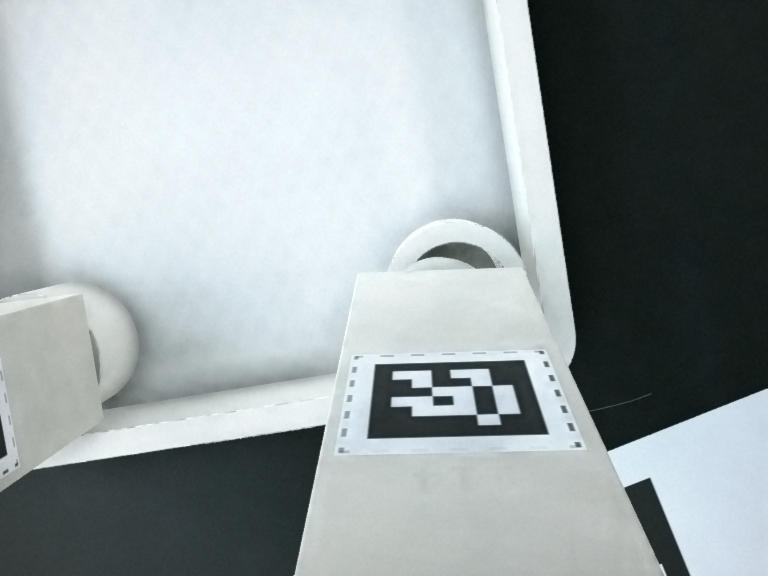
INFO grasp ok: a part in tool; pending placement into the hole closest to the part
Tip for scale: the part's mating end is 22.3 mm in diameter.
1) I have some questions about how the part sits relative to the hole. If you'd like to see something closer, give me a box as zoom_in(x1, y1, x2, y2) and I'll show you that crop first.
zoom_in(290, 190, 590, 490)
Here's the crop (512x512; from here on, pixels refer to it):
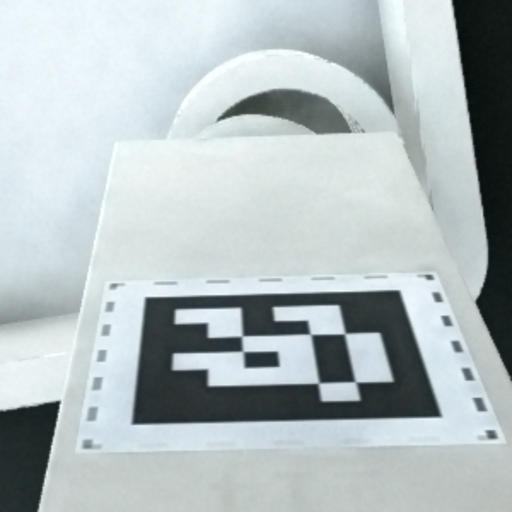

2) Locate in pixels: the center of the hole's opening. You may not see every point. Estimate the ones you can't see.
(283,182)

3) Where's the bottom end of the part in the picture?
(250,187)

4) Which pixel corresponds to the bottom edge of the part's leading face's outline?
(249,260)

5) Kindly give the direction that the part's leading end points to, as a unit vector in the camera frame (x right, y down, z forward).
[0.03, -0.32, 0.95]

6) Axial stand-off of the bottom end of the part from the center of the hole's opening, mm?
Can't tell exactly when looking along the axis: roughly 0 to 13 mm. A look from the side would help.

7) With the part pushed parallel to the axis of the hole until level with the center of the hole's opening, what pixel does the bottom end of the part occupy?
(249,183)

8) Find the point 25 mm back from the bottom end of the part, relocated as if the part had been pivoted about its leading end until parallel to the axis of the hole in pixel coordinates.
(255,216)

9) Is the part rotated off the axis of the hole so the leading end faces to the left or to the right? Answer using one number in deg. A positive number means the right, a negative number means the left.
-1

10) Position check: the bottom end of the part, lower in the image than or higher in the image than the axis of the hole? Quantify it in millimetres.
0.1 mm lower

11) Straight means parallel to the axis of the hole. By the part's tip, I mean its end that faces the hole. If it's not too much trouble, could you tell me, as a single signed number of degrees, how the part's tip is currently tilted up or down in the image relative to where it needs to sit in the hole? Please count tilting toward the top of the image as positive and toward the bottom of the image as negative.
+12°

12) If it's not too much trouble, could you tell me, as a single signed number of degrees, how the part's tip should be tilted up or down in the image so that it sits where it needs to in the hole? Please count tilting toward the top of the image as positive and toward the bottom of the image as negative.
-12°

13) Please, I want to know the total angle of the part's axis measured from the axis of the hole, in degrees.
12
